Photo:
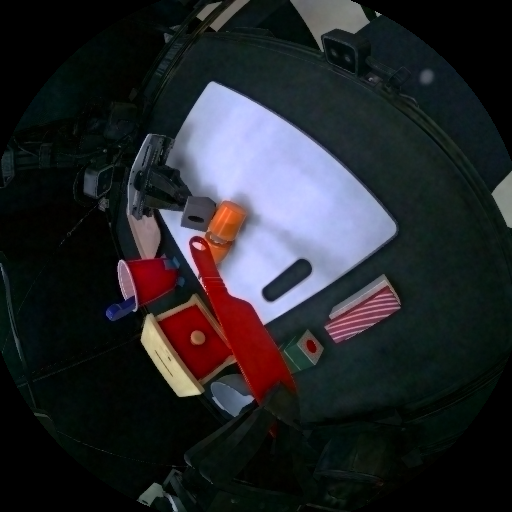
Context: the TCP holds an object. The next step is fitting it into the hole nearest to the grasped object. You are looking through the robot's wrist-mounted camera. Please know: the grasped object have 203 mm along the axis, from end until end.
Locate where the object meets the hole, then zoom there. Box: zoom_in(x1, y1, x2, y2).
zoom_in(120, 160, 250, 290)
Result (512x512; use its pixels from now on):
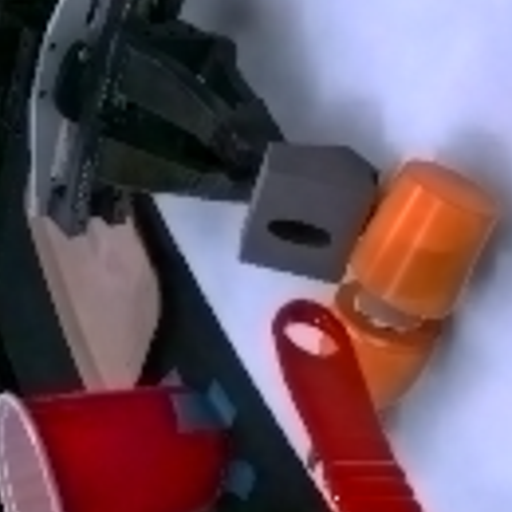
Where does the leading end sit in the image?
(297, 306)
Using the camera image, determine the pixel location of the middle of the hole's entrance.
(300, 233)
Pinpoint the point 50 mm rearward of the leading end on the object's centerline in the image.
(353, 431)
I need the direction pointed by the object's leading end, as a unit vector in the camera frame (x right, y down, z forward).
[-0.48, -0.67, 0.57]
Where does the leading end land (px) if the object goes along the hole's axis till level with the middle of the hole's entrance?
(296, 224)
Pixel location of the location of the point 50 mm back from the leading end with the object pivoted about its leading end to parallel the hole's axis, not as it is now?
(303, 430)
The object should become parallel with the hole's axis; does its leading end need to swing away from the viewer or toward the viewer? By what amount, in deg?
away, 3.4 degrees
